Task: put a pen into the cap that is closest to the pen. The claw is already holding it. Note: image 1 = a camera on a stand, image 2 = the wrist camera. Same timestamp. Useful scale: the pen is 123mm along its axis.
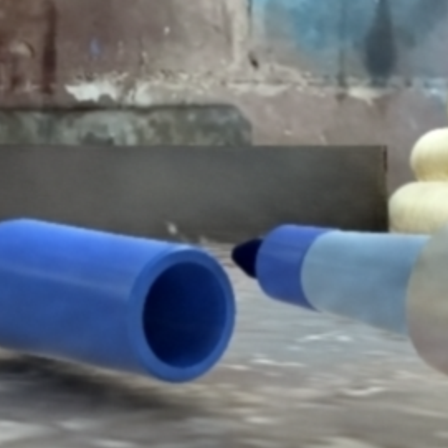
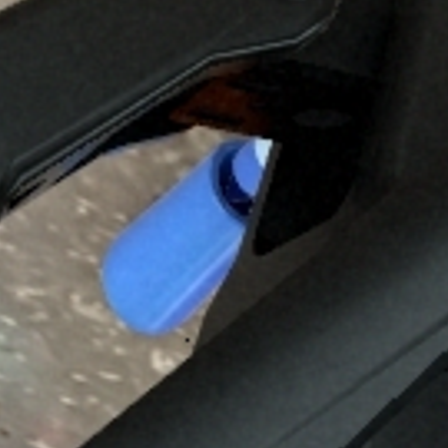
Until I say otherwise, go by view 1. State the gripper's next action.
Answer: Swing the pen's rear end 3 deg up in the image, pivoting on its leading end. Move the pen 7.1 mm down in the image and 2.7 mm towards the camera. Then guide it straight in.
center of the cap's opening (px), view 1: (185, 314)
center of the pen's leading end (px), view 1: (236, 254)
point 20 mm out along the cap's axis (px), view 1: (333, 341)
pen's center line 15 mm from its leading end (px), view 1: (347, 274)
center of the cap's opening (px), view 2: (249, 182)
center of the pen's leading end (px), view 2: (230, 197)
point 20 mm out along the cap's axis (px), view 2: (314, 120)
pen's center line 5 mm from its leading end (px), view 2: (247, 180)
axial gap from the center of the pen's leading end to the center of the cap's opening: 3.5 mm
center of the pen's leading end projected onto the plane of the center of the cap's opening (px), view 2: (219, 207)
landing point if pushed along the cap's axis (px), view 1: (213, 251)
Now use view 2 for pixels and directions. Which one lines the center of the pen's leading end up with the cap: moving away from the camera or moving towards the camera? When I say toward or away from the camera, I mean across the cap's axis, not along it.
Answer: away
